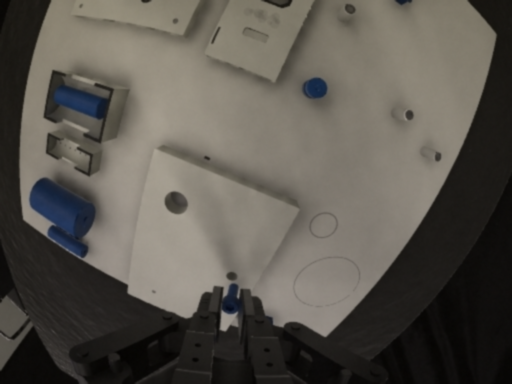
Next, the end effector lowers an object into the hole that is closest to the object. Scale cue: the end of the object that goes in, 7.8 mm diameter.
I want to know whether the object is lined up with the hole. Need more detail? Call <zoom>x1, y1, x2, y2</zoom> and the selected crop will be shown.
<zoom>200, 250, 300, 350</zoom>
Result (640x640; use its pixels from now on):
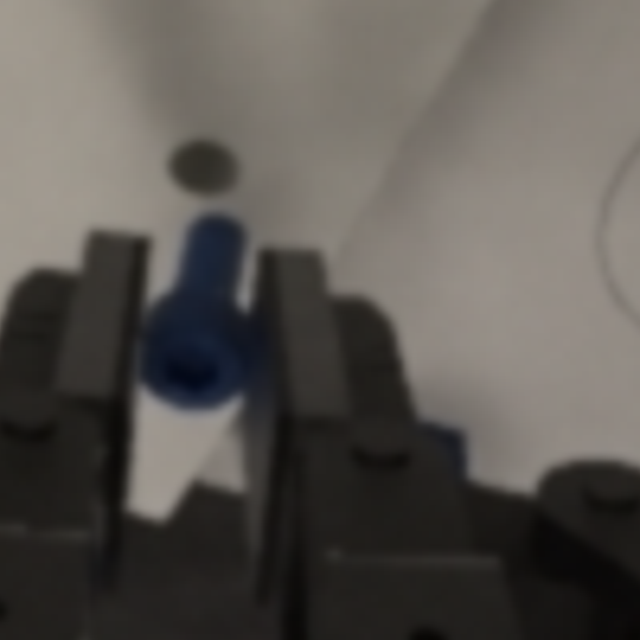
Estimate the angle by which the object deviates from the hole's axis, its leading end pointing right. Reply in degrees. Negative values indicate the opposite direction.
2
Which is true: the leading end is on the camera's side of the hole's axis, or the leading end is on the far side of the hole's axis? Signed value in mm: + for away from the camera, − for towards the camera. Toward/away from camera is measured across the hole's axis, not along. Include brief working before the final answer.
Leading end at (217, 237), hole at (204, 170)
Gap along the axis ≈ 5.3 mm
Pushed straight in, it lands at (221, 209)
Its miss has a component of 35.7 px away from the camera
Scale that way ≈ 5.8 px/mm
Offset = 35.7 / 5.8 = 6.2 mm
Answer: 6.2
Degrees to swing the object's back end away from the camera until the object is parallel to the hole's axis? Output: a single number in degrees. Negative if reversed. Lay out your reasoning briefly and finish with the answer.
Leading end at (217, 237)
20 mm back along its center line: (198, 333)
If it were straight, that would be at (199, 357)
The difference has a component of 20.9 px towards the camera
At about 5.71 px/mm, that's 20.9 / 5.71 = 3.7 mm
Its back end leans asin(3.7 / 20) = 11° that way, so its leading end points away from the camera
Answer: 11
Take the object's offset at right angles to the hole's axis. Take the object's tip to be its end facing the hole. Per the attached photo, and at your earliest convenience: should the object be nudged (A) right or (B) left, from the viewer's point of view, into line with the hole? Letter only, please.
B
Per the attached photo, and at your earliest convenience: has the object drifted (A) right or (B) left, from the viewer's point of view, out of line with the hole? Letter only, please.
A
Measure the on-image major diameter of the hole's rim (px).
72 px
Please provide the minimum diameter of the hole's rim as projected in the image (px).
52 px
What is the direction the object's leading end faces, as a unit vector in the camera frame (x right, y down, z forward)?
[0.03, -0.18, 0.98]
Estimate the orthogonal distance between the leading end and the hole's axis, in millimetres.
6.8 mm
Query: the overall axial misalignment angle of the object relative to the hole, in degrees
11 deg
